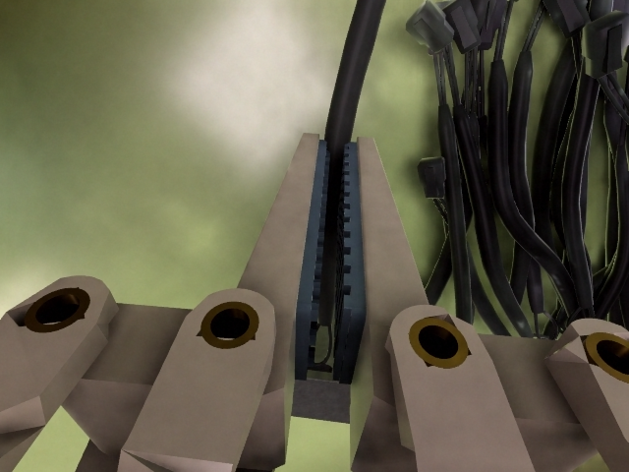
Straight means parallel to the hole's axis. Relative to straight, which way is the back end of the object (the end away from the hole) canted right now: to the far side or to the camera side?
Camera side

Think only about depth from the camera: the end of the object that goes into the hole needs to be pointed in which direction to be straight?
Toward the camera

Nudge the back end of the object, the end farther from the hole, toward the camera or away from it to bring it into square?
Away from it

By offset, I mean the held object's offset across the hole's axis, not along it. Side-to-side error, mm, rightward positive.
-0.8 mm

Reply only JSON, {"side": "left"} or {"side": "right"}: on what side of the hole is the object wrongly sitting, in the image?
{"side": "left"}

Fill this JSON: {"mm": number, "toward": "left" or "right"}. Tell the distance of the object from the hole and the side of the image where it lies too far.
{"mm": 0.8, "toward": "left"}
